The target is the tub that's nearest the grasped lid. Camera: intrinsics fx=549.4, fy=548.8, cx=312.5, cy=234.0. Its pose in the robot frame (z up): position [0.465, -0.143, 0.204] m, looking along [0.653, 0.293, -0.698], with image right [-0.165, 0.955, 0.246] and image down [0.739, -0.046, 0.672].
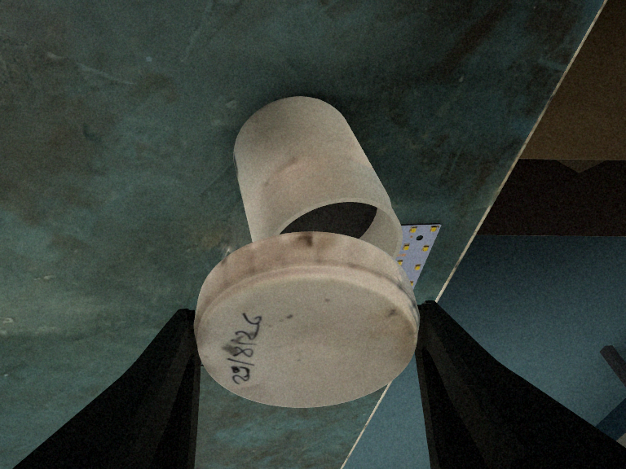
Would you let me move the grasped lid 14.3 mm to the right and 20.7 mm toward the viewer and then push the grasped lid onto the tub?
Not yet. That move goes the wrong way. Swing the grasped lid's back end 11° to the right and 4° away from the viewer, pivoting on its leading end. Shift the grasped lid 14.3 mm to the right and 20.7 mm away from the viewer. Then guide it straight on.
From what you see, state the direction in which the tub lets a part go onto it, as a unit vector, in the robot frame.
[0.00, 0.00, -1.00]
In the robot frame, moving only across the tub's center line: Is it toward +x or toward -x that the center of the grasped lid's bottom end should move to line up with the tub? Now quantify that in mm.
13.4 mm +x
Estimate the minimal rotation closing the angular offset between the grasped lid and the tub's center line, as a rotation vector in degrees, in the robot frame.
[-12, -1, 0]
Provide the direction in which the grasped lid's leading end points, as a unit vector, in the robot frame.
[-0.01, 0.20, -0.98]
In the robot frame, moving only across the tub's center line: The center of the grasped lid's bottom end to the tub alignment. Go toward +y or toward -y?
+y
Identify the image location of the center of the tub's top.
(333, 254)
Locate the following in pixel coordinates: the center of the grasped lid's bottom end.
(306, 308)
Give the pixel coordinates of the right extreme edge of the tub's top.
(402, 229)
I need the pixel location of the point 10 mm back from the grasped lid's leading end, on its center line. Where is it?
(307, 335)
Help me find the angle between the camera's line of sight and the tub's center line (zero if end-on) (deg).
48
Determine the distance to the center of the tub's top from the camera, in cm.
20.1 cm
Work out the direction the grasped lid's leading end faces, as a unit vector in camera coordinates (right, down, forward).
[-0.05, -0.68, 0.73]
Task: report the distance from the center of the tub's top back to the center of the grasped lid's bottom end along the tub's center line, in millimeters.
34.7
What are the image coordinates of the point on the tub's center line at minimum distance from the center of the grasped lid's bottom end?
(363, 329)
